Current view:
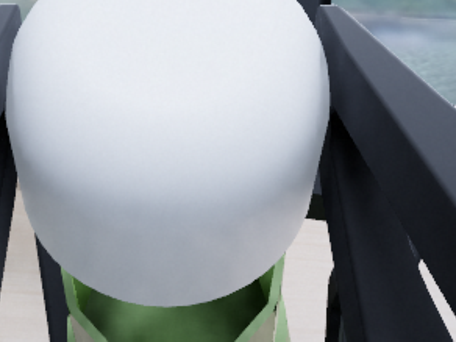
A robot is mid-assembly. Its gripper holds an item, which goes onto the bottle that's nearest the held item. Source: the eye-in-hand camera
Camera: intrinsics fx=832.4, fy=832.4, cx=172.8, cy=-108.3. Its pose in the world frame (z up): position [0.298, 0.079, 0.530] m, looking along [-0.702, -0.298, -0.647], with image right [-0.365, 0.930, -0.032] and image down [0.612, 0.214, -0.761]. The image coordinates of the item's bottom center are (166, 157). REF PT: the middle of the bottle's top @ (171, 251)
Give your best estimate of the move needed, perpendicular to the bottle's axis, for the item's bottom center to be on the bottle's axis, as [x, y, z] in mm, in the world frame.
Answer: [2.1, 0.8, 0.0]
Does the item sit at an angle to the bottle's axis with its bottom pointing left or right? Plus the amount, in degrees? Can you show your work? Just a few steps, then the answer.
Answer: Bottom at (166, 157)
30 mm back along its center line: (170, 27)
If it were straight, that would be at (157, 25)
The difference has a component of 12.6 px right
At about 7.97 px/mm, that's 12.6 / 7.97 = 1.6 mm
Its rear end leans asin(1.6 / 30) = 3° that way, so its bottom points left
Answer: Left, 3°
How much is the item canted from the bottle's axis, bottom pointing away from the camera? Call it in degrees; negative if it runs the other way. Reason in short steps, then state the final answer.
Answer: If it were straight, the item would be seen about 32° from end-on
It's seen about 31° from end-on
Its rear end leans 32 - 31 = 1° towards the camera, so its bottom points away from the camera
Answer: 1
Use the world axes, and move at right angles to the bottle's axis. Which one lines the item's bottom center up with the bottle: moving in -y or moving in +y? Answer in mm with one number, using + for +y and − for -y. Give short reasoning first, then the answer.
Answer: Move right ≈ -0.2 mm, along [-0.43, 0.90, 0.00]
Move away from the camera ≈ -2.3 mm, along [-0.90, -0.43, 0.00]
y: -0.2 × 0.9 + -2.3 × -0.43 = 0.8 mm
Answer: 0.8
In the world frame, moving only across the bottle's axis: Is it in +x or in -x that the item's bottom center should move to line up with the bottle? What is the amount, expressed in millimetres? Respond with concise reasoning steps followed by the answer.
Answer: Move right ≈ -0.2 mm, along [-0.43, 0.90, 0.00]
Move away from the camera ≈ -2.3 mm, along [-0.90, -0.43, 0.00]
x: -0.2 × -0.43 + -2.3 × -0.9 = 2.2 mm
Answer: +x, 2.2 mm
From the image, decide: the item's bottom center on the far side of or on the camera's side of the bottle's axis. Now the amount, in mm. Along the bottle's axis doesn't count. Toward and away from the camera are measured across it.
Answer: Far side, 2.3 mm
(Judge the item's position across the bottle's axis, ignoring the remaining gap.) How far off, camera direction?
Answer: 2.3 mm too far from the camera.
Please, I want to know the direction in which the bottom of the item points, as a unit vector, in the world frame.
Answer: [0.01, -0.05, -1.00]
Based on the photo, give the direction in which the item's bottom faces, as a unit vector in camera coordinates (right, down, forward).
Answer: [-0.02, 0.75, 0.66]
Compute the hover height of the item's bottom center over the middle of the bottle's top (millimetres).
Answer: 24.2 mm
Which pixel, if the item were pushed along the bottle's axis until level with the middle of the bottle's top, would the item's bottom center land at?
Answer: (172, 237)
